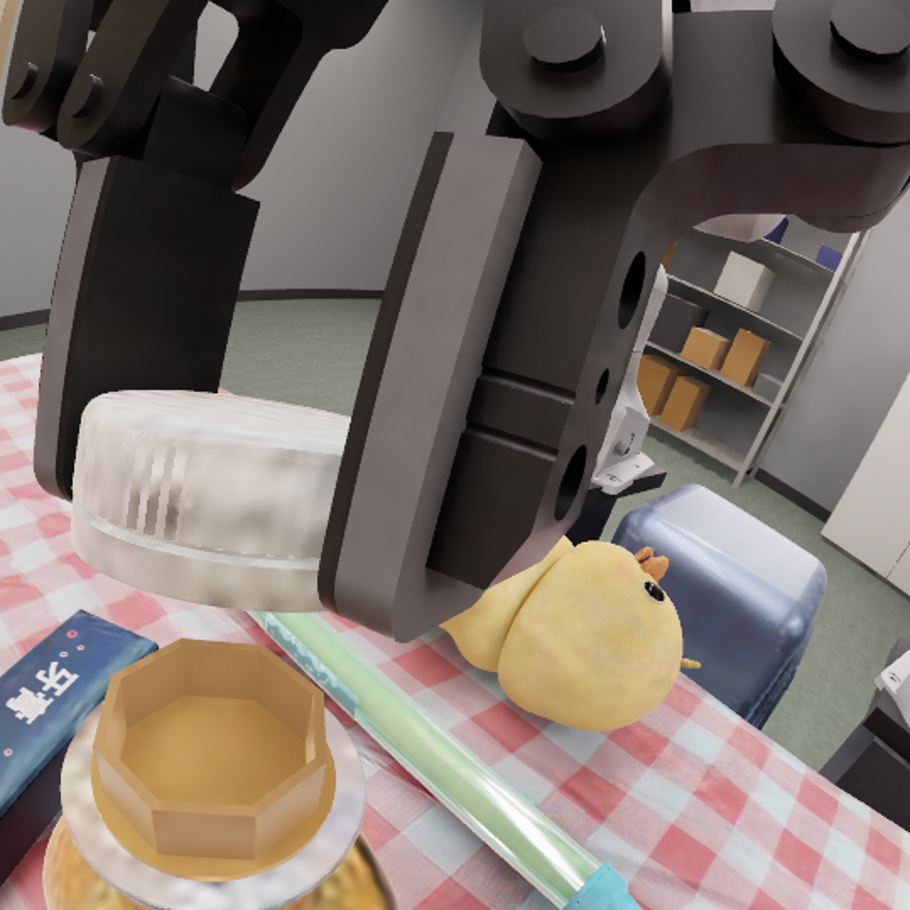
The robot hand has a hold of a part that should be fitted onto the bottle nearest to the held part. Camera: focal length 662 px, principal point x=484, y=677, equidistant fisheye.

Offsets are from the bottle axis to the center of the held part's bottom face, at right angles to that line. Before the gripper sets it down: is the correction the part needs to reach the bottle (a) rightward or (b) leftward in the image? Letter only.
b
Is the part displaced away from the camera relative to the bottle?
Yes
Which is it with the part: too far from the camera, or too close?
Too far from the camera, 2.6 mm.
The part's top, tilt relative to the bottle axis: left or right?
right
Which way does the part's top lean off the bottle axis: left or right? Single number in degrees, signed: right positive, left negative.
3
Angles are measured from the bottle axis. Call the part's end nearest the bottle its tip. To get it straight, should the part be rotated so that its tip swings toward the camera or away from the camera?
Away from the camera
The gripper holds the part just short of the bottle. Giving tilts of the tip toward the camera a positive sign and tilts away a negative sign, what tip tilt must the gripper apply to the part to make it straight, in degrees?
-15°
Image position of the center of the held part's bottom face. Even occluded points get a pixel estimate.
x=242, y=543
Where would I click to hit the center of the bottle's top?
x=212, y=716
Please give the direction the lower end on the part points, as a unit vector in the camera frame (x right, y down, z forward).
[-0.26, 0.87, 0.41]
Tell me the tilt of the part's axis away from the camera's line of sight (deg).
73
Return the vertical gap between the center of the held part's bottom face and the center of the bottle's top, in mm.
23.2
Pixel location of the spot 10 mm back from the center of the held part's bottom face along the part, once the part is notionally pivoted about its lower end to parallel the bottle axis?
x=252, y=455
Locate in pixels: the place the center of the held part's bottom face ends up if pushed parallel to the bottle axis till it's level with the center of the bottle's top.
x=231, y=702
